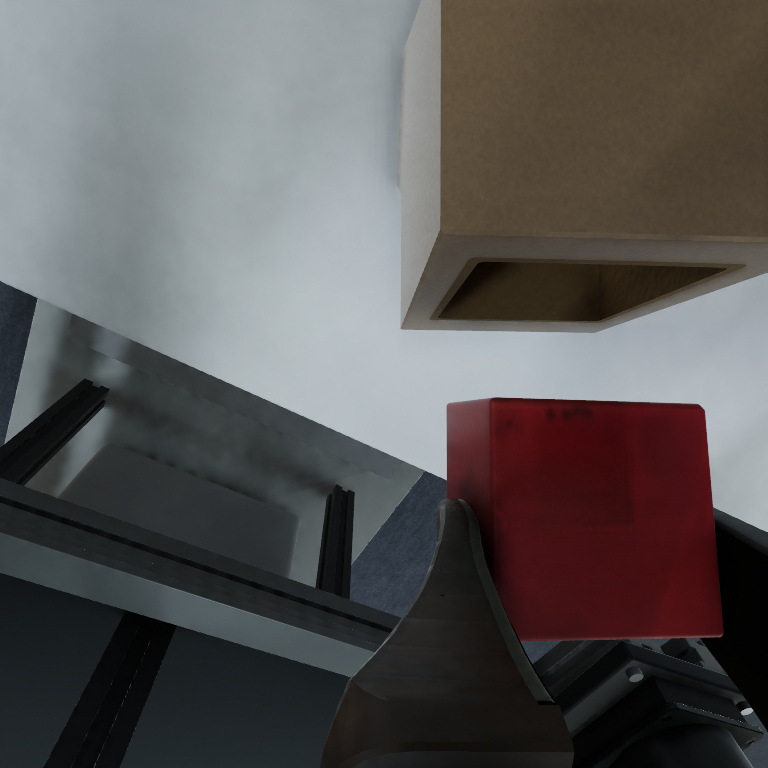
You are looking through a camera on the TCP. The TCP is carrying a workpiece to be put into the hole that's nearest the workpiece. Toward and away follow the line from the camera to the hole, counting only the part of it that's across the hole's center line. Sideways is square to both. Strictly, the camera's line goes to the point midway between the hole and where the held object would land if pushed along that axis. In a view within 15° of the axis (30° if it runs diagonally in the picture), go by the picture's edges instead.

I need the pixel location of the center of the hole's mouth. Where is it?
x=552, y=298
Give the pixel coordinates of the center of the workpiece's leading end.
x=553, y=400
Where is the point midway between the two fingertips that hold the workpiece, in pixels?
x=562, y=528
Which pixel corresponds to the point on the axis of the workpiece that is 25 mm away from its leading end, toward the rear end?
x=555, y=494
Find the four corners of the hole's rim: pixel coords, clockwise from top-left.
x=479, y=261, x=734, y=267, x=597, y=321, x=436, y=318
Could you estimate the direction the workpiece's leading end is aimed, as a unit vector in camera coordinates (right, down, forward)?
[0.00, -1.00, 0.07]
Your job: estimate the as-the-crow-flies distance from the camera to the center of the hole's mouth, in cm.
12.8 cm
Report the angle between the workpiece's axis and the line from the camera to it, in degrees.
88
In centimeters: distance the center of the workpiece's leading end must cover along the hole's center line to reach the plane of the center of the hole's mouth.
2.69 cm
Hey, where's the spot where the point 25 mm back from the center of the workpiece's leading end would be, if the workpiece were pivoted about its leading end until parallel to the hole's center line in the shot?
x=555, y=494
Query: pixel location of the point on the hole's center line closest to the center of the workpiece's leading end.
x=554, y=400
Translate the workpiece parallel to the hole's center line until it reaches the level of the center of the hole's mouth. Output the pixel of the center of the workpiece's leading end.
x=552, y=302
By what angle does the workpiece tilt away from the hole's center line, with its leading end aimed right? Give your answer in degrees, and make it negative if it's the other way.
0
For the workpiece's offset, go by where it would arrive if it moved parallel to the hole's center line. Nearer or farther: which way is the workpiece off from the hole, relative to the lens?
Farther
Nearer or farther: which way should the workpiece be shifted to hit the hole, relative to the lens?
Nearer
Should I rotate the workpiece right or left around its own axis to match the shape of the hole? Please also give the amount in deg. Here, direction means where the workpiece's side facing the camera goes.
1° left
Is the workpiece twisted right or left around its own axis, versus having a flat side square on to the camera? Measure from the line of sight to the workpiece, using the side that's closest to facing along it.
right
